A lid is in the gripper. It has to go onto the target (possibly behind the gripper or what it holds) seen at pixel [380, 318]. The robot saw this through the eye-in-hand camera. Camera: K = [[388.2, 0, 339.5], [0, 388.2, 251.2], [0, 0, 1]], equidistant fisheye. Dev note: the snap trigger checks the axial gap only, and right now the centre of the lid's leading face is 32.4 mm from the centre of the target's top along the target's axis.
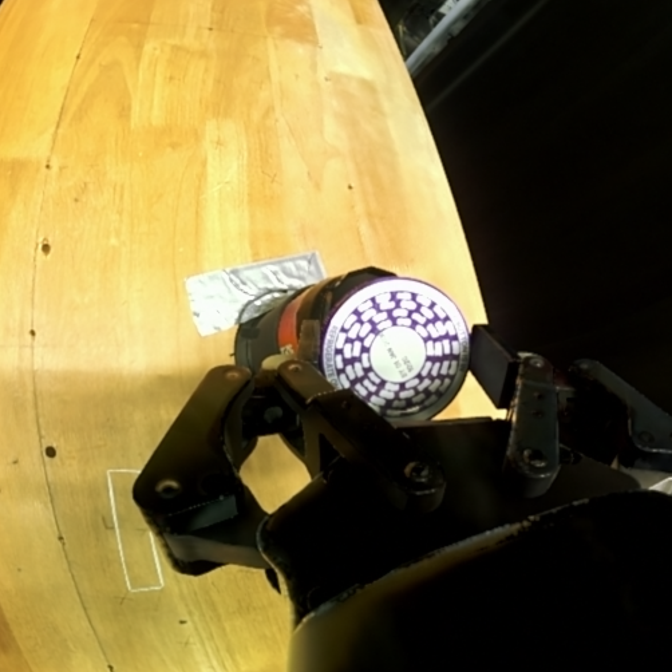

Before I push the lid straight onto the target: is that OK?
Not yet. Swing the lid's back end 6 deg up in the image and 25 deg away from the camera, pivoting on its leading end. Move the lid 18 mm up in the image and 20 mm away from the camera. Then guide it straight on.
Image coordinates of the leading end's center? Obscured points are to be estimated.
[394, 352]
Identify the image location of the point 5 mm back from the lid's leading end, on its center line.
[397, 353]
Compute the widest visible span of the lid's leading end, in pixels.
152
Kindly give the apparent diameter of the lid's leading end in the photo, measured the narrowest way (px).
146
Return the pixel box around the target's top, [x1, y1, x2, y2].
[329, 265, 424, 374]
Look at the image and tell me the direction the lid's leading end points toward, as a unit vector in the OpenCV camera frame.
[-0.06, 0.15, 0.99]
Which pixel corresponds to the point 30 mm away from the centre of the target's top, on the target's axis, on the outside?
[412, 305]
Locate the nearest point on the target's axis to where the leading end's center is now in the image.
[415, 303]
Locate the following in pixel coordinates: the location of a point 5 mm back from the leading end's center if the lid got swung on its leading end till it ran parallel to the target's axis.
[401, 351]
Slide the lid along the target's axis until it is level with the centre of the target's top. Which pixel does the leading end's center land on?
[359, 361]
